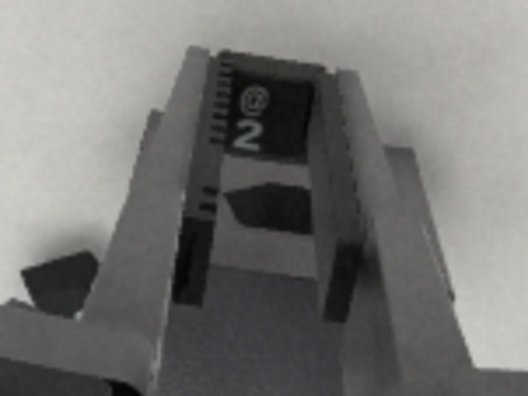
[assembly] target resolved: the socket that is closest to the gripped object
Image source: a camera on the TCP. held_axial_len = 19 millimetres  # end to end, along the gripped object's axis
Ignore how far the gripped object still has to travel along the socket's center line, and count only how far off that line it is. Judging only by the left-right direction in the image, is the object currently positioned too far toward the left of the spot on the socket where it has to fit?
Yes
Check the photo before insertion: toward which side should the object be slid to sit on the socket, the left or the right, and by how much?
The right, 7 mm
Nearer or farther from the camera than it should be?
nearer
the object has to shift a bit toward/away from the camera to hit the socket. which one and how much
away, 8 mm
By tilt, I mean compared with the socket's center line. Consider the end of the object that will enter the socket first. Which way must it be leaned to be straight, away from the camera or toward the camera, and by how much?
Away from the camera, 5°
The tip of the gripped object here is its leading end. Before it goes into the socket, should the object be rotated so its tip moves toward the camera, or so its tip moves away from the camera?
It should be rotated so its tip moves away from the camera.
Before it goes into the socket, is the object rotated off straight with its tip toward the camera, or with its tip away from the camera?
It's rotated with its tip toward the camera.
